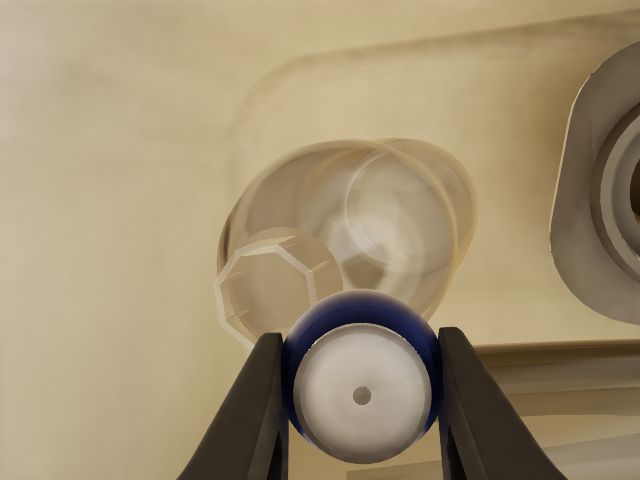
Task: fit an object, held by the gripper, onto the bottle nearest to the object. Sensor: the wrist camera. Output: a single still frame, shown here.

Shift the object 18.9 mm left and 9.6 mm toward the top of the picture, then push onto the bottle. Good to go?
Not yet. Swing the object's rear end 12° left and 10° toward the bottom of the picture, pivoting on its leading end. Then make that move, and slide it straight on.

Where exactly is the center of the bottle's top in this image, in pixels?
(265, 299)

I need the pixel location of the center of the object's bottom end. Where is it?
(361, 364)

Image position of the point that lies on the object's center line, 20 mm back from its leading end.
(361, 383)

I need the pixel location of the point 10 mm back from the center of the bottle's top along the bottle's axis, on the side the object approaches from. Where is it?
(245, 311)

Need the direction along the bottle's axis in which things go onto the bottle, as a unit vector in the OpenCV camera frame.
[0.26, -0.13, 0.96]

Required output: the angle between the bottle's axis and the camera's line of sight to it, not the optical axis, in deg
23

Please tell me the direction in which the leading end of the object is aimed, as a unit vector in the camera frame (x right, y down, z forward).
[0.05, 0.04, 1.00]

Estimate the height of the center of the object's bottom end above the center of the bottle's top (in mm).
4.0

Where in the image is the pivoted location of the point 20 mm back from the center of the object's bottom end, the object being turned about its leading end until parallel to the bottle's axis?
(333, 405)

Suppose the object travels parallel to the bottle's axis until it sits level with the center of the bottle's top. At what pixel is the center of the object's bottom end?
(365, 358)
